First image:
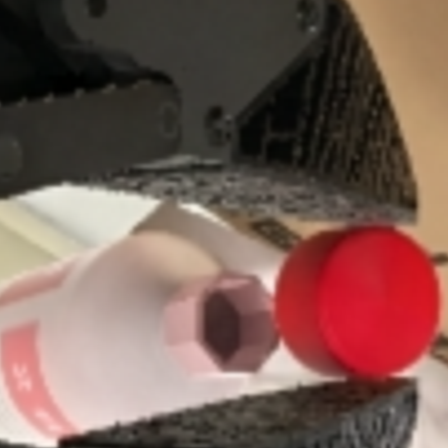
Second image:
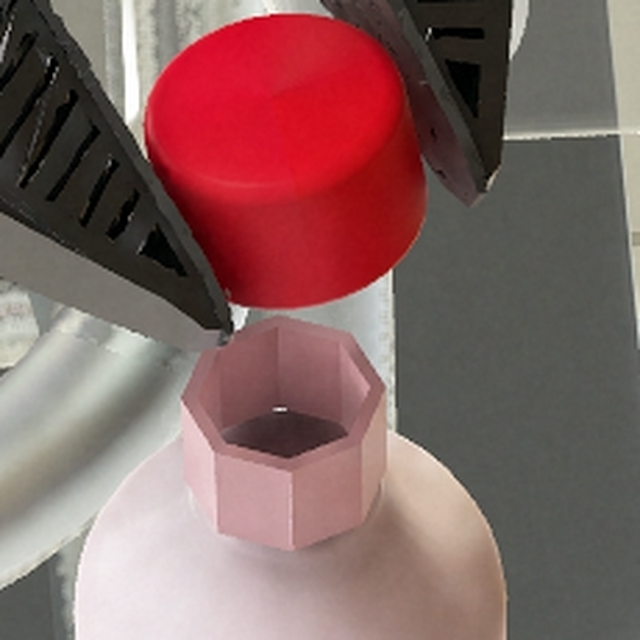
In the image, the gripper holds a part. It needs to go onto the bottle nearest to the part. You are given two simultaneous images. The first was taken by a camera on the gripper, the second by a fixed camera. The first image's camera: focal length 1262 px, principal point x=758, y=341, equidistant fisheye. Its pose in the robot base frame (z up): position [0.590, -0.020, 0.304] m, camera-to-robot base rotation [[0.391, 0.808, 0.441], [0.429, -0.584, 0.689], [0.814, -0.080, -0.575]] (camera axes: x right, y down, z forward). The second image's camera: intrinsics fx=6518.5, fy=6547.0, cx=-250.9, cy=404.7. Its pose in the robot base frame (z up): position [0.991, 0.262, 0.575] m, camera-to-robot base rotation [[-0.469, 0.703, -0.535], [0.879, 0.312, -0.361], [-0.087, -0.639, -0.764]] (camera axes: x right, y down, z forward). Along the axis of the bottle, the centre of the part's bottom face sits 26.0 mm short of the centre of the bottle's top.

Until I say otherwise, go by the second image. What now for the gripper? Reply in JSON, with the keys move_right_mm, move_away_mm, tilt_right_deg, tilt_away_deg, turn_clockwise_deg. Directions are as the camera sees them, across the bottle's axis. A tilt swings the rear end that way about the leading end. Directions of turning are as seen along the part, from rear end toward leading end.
{"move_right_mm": -1.6, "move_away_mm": 1.9, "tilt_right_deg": 7, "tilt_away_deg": -3, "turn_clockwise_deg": 0}
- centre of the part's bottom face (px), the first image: x=334, y=303
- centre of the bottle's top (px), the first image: x=239, y=321
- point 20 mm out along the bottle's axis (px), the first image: x=301, y=310
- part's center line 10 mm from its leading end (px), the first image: x=365, y=302
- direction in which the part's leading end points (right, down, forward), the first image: [-0.76, 0.00, 0.65]
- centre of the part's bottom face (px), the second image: x=296, y=220
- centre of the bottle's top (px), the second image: x=285, y=392
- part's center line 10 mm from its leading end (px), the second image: x=280, y=141
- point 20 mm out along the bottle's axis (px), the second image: x=279, y=249
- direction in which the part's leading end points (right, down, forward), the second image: [0.20, 0.67, 0.72]
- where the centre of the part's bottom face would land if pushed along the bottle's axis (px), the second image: x=302, y=407
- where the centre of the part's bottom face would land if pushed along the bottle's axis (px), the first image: x=250, y=318

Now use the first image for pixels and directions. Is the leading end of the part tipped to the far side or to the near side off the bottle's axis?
far side
